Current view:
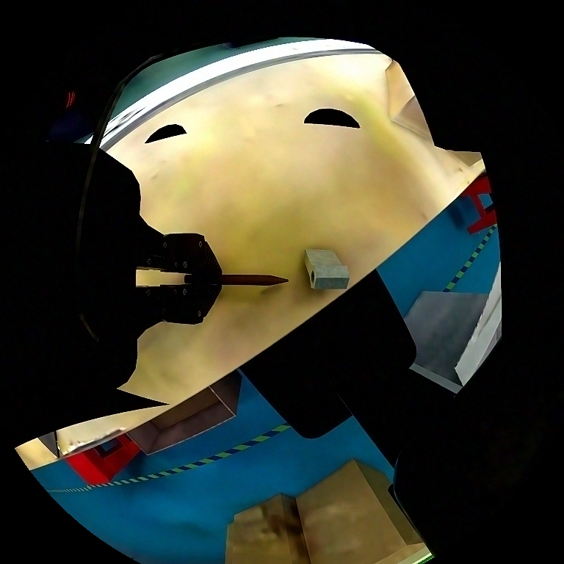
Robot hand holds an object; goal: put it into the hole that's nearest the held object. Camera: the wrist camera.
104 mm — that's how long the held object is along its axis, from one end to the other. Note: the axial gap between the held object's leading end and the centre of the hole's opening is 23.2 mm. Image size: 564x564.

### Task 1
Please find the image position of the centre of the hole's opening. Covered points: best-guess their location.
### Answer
x=312, y=276
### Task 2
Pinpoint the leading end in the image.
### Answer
x=288, y=280
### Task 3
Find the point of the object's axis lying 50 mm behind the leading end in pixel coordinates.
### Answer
x=235, y=279
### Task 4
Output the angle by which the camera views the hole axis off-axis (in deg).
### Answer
75.7°
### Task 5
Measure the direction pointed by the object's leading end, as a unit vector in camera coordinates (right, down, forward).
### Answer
[1.00, 0.02, -0.06]
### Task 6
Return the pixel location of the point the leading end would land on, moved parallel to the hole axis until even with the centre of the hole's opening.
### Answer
x=313, y=280
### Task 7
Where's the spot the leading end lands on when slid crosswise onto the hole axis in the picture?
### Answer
x=288, y=276
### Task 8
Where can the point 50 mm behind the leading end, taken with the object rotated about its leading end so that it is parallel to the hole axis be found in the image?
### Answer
x=233, y=280
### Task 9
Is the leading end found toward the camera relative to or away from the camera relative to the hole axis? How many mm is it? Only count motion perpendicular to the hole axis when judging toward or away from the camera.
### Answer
Hard to tell from this view: somewhere between 8 mm toward and 8 mm away. I'd look again from closer, or from another side.
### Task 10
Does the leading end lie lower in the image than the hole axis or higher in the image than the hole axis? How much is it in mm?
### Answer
lower, 4 mm
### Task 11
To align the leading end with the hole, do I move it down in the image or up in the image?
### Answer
up
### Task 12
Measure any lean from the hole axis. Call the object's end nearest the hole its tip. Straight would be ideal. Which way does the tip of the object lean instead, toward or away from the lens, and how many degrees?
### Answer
Toward the lens, 9.8°
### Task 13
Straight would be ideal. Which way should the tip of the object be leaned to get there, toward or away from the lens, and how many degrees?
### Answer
Away from the lens, 9.8°
